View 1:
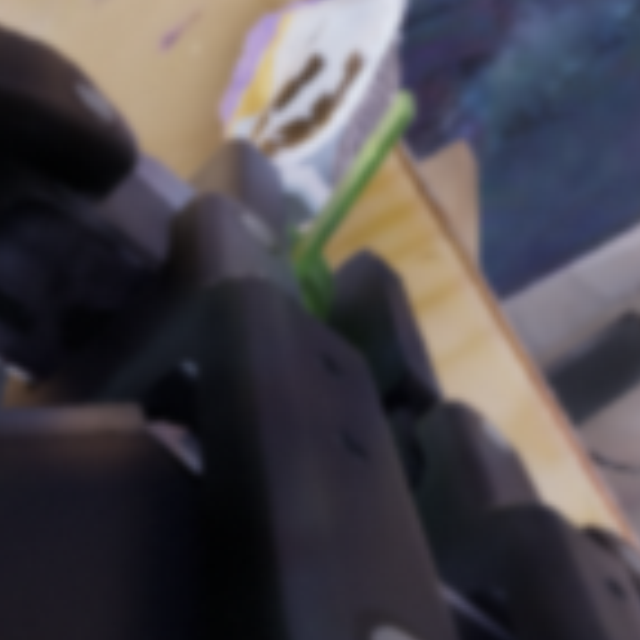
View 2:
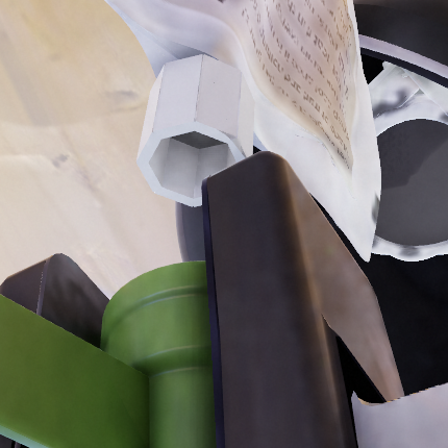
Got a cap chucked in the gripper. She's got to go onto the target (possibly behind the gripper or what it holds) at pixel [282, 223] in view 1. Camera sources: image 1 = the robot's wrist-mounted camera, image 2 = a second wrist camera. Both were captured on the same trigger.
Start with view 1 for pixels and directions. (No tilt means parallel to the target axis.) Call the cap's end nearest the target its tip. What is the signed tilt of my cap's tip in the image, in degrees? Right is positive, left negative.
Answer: -2°
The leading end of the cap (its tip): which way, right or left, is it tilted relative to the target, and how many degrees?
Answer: Left, 2°
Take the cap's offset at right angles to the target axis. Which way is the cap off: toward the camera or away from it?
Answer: Away from the camera, 2.6 mm.
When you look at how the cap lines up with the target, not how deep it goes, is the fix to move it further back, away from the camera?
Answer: No
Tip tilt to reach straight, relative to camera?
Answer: 4° away from the camera.
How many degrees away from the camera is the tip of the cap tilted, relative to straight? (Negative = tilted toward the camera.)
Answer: -4°
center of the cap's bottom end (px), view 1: (260, 285)
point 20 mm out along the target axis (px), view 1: (266, 267)
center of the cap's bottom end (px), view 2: (201, 321)
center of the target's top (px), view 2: (194, 166)
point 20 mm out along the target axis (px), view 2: (177, 313)
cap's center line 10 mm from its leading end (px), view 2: (202, 419)
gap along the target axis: 19.6 mm
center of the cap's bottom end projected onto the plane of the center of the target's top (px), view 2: (213, 176)
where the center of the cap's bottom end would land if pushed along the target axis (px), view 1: (276, 240)
